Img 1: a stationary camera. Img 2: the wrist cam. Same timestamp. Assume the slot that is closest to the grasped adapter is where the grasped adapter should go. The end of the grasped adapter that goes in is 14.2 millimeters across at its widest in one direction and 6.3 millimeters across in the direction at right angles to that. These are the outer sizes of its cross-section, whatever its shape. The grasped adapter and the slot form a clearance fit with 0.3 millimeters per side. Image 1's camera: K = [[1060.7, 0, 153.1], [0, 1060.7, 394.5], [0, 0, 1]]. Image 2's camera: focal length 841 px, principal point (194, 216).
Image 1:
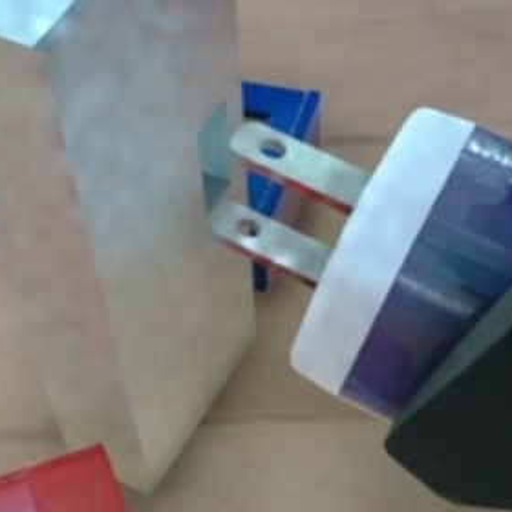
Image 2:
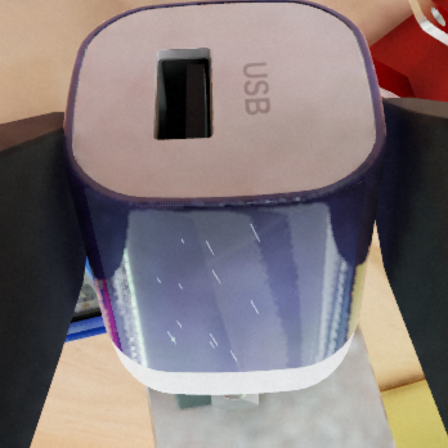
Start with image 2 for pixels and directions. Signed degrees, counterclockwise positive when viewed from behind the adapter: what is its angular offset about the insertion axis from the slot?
-10
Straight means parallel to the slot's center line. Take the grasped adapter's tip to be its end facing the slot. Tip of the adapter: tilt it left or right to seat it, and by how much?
Left by 6°
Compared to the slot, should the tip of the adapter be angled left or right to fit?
Left.
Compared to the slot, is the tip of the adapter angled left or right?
Right.
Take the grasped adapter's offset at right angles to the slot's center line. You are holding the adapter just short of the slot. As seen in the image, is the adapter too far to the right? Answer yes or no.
Yes
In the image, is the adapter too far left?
No
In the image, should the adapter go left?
Yes
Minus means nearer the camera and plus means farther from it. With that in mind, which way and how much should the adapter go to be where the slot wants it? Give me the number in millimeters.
+1.9 mm
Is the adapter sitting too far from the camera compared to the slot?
No
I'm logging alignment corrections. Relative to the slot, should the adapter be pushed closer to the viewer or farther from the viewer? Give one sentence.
It should be pushed farther from the viewer.
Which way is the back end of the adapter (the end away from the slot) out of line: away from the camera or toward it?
Away from the camera
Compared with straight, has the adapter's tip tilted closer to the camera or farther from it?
Closer to the camera.
